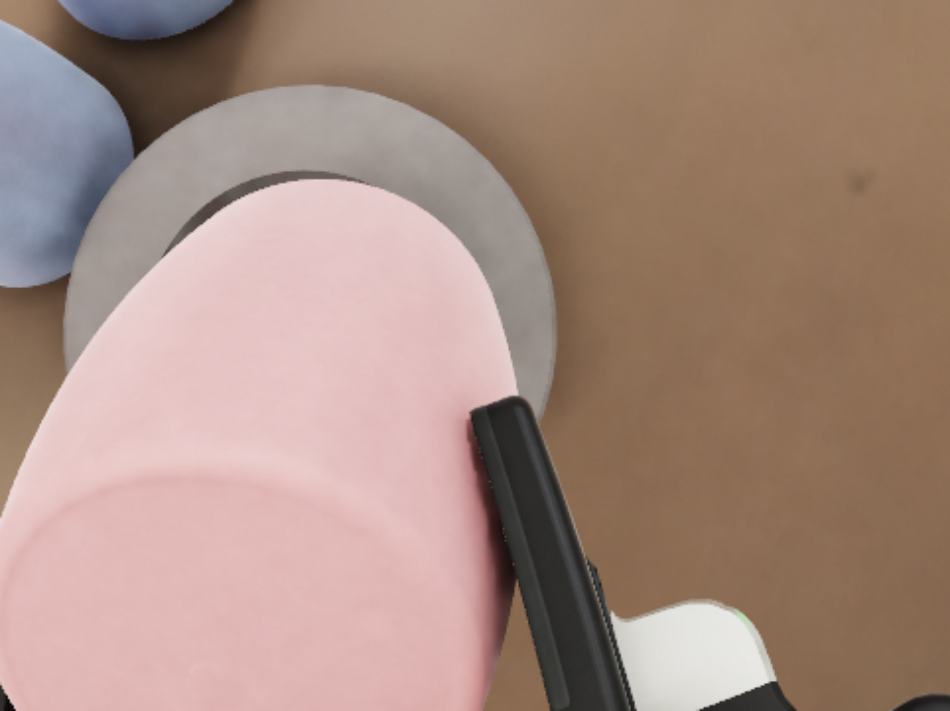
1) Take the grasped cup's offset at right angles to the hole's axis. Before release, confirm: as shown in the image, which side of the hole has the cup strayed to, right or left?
Right
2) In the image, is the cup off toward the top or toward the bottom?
Bottom
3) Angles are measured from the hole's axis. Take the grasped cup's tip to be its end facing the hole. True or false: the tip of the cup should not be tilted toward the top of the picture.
True
